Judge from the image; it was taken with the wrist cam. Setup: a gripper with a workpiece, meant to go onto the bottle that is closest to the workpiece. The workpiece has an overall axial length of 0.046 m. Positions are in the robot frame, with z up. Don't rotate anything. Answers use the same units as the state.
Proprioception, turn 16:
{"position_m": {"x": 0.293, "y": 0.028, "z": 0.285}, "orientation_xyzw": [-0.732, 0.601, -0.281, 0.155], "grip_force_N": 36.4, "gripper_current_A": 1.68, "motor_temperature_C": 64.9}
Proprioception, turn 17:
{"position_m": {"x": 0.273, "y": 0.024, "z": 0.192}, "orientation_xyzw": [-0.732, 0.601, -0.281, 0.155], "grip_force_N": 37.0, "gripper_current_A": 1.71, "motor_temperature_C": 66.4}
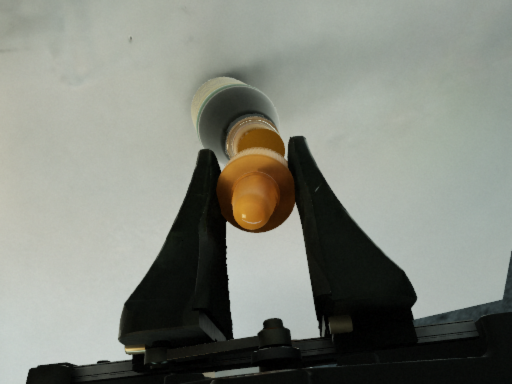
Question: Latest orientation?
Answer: [-0.732, 0.601, -0.281, 0.155]

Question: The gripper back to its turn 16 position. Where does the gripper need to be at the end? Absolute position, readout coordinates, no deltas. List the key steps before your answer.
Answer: Now at {"x": 0.273, "y": 0.024, "z": 0.192}
Move by {"x": 0.020, "y": 0.004, "z": 0.093}
x: 0.273 + 0.020 = 0.293
y: 0.024 + 0.004 = 0.028
z: 0.192 + 0.093 = 0.285
So: {"x": 0.293, "y": 0.028, "z": 0.285}

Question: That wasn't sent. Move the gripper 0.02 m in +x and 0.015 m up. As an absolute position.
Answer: {"x": 0.293, "y": 0.024, "z": 0.207}
